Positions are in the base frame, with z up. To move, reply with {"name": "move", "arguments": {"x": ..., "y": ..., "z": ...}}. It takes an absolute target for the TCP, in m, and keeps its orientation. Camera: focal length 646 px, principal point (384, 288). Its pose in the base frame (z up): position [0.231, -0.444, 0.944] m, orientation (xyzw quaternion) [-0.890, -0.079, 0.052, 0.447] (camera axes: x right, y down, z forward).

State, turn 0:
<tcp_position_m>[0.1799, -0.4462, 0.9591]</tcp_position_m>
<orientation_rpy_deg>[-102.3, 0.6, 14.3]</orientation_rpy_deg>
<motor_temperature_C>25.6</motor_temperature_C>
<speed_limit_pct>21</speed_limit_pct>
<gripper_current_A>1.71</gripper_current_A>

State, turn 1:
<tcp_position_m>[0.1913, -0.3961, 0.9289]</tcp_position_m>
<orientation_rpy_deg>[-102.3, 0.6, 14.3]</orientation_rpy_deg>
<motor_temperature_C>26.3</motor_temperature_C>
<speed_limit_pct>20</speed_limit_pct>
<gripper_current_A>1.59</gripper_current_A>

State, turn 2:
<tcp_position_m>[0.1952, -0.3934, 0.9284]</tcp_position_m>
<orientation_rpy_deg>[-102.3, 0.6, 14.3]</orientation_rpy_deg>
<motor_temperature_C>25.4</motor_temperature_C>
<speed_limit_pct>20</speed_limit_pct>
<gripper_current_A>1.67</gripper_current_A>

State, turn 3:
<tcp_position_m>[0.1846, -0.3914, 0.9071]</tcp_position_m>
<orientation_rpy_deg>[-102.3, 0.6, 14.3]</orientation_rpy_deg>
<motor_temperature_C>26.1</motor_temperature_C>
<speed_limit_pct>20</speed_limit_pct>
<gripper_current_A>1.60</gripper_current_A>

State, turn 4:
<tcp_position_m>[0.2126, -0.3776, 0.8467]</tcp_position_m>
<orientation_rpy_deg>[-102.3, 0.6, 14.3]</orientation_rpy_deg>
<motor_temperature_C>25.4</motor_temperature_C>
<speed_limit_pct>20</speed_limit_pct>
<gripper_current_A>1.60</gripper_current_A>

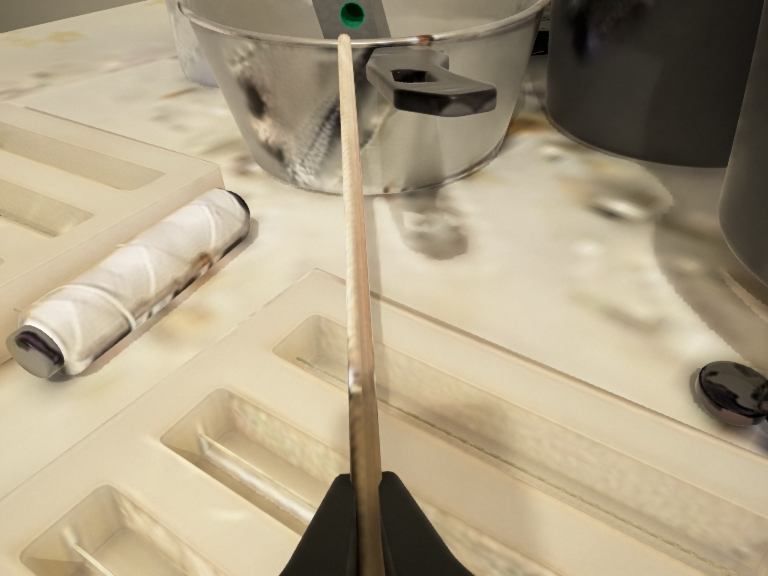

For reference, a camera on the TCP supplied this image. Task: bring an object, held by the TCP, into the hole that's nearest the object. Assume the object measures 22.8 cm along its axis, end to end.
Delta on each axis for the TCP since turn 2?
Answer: [0.0174, 0.0158, -0.0817]
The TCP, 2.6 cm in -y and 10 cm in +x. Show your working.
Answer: Now at [0.2126, -0.3776, 0.8467]
Move by [0.1000, -0.0260, 0.0000]
x: 0.2126 + 0.1000 = 0.3126
y: -0.3776 - 0.0260 = -0.4036
z: 0.8467 + 0.0000 = 0.8467
So: {"name": "move", "arguments": {"x": 0.3126, "y": -0.4036, "z": 0.8467}}
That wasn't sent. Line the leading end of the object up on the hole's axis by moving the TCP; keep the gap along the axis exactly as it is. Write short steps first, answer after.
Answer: Now at [0.2126, -0.3776, 0.8467]
Move by [-0.0036, -0.0004, -0.0049]
x: 0.2126 - 0.0036 = 0.2090
y: -0.3776 - 0.0004 = -0.3780
z: 0.8467 - 0.0049 = 0.8418
So: {"name": "move", "arguments": {"x": 0.2090, "y": -0.3780, "z": 0.8418}}
